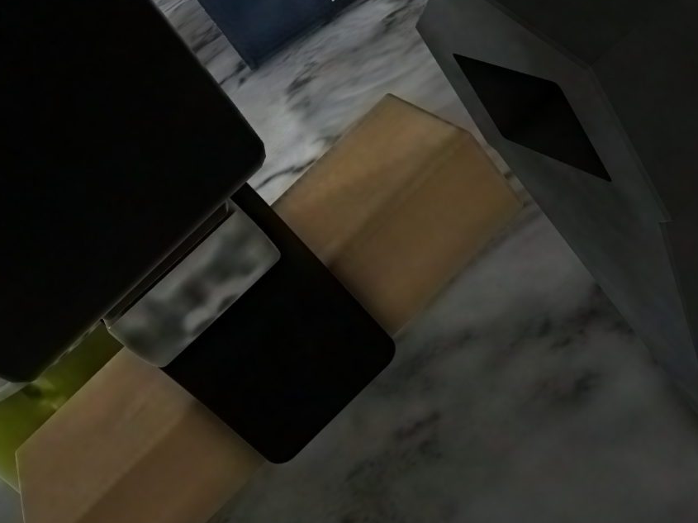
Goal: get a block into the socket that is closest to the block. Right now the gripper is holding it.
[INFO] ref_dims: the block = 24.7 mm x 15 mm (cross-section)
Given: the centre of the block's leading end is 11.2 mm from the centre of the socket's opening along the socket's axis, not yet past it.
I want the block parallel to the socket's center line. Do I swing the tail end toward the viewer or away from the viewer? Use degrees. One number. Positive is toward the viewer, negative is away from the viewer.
3
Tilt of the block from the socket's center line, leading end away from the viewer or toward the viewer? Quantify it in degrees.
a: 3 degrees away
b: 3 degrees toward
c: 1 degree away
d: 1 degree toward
b
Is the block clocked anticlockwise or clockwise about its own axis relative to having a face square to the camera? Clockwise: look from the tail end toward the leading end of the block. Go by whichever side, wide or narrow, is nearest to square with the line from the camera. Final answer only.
Clockwise
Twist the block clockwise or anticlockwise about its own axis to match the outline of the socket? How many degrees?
1 degree anticlockwise
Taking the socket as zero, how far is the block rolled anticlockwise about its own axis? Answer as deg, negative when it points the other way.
-1
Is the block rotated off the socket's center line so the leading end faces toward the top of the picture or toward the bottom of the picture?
Up
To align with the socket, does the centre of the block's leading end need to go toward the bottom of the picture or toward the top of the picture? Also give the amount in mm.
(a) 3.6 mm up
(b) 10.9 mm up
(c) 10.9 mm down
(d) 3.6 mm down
d
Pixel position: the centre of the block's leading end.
(453, 144)
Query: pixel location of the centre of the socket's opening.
(527, 113)
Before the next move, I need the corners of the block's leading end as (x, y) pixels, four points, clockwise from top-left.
(387, 90), (470, 129), (527, 205), (440, 156)
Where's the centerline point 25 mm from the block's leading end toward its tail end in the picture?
(328, 266)
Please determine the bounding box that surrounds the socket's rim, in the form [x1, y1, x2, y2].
[451, 52, 613, 183]
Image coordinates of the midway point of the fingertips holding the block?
(294, 342)
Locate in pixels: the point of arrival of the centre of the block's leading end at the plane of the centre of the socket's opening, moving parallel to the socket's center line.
(510, 95)
